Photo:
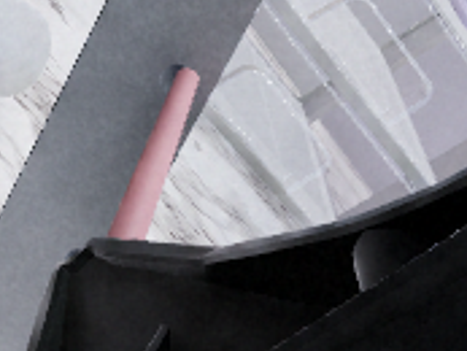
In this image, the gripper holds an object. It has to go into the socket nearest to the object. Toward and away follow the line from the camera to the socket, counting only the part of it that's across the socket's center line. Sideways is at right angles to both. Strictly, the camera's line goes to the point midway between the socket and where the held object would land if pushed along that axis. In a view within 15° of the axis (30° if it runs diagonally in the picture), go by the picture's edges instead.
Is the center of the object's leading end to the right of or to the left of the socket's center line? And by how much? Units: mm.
1.5 mm right
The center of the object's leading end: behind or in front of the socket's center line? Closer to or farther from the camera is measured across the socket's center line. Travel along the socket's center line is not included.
In front
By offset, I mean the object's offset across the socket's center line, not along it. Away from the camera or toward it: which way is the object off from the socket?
toward
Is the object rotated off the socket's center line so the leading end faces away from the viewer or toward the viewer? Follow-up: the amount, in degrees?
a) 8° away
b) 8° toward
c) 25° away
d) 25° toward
d
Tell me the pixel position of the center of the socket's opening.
[177, 81]
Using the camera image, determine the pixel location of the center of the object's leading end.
[188, 75]
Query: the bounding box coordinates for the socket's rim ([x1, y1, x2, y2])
[160, 64, 195, 98]
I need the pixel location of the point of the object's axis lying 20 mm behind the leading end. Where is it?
[162, 142]
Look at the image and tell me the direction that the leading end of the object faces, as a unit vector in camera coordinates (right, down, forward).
[0.21, -0.67, 0.72]
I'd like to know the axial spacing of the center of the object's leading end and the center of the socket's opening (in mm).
3.0
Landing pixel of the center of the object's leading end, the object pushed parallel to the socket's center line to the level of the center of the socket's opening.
[190, 71]
